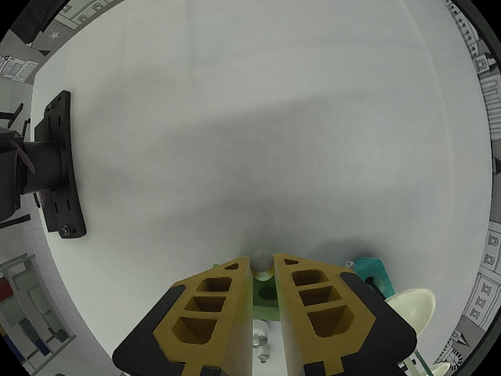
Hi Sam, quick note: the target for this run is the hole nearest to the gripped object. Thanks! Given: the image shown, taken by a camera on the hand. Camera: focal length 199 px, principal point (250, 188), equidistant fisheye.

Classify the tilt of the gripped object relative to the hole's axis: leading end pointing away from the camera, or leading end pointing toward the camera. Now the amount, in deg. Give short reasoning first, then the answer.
Leading end at (263, 277)
10 mm back along its center line: (262, 269)
If it were straight, that would be at (263, 268)
The difference has a component of 0.8 px toward the camera
At about 1.79 px/mm, that's 0.8 / 1.79 = 0.4 mm
Its rear end leans asin(0.4 / 10) = 2° that way, so its leading end points away from the camera
=> 2° away

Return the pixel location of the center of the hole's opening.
(269, 289)

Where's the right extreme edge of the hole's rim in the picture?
(281, 289)

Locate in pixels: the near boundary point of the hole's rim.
(269, 300)

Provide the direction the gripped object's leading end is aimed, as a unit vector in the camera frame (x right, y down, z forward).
[0.11, 0.76, 0.64]

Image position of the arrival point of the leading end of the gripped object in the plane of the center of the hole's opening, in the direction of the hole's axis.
(264, 284)
